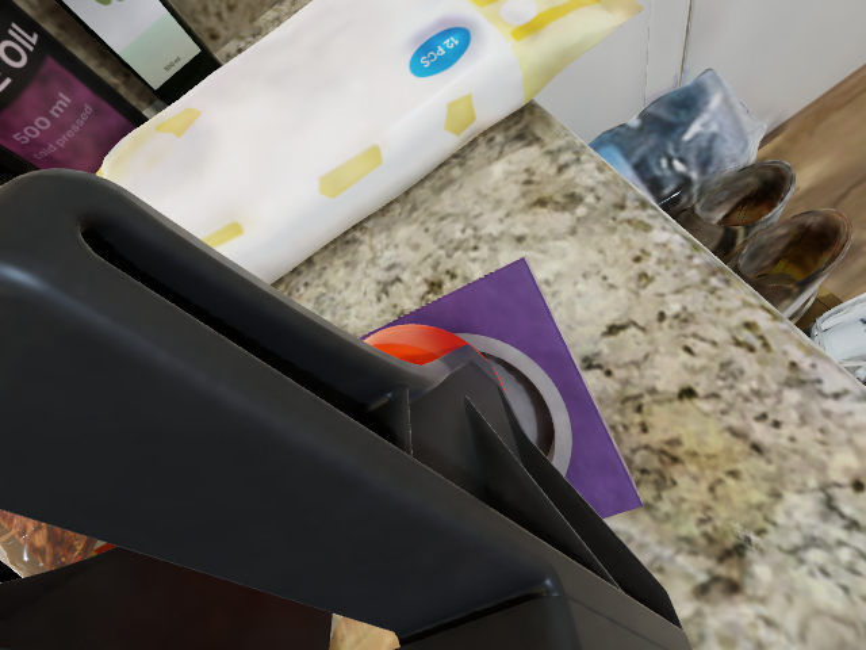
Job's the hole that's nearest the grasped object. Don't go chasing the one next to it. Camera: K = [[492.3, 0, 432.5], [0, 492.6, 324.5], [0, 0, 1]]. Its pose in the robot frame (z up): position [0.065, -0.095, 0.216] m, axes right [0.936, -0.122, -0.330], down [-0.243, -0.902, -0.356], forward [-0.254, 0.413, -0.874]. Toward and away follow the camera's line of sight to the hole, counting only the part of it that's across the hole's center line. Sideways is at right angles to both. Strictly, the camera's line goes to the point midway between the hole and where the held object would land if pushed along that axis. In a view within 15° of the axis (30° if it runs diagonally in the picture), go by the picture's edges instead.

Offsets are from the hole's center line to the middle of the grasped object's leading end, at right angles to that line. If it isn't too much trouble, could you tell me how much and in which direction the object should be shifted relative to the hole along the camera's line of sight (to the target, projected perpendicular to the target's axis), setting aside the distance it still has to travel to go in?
2 mm away from the camera

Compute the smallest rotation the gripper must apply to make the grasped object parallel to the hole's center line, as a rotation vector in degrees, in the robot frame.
[-3, 3, 2]

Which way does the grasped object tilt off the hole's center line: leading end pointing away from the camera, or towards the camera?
Towards

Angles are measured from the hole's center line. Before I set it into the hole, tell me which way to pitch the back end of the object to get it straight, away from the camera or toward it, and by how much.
Toward the camera by 4°

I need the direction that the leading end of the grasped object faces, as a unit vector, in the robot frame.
[0.06, 0.56, -0.83]

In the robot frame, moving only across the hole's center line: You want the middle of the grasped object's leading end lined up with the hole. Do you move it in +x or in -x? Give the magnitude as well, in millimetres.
+x, 10 mm

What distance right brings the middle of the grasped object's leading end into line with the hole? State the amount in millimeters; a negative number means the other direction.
16

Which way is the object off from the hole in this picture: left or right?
left

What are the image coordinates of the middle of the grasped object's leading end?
[419, 411]

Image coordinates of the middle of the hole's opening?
[463, 436]

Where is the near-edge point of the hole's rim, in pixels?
[506, 360]

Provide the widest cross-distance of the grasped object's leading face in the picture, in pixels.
180 px

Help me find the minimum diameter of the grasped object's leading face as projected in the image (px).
159 px

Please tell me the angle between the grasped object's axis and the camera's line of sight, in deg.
29 degrees

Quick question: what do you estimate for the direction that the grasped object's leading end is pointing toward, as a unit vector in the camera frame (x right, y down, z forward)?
[0.26, -0.23, 0.94]

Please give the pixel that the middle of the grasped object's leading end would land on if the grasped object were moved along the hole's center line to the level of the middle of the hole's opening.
[423, 406]
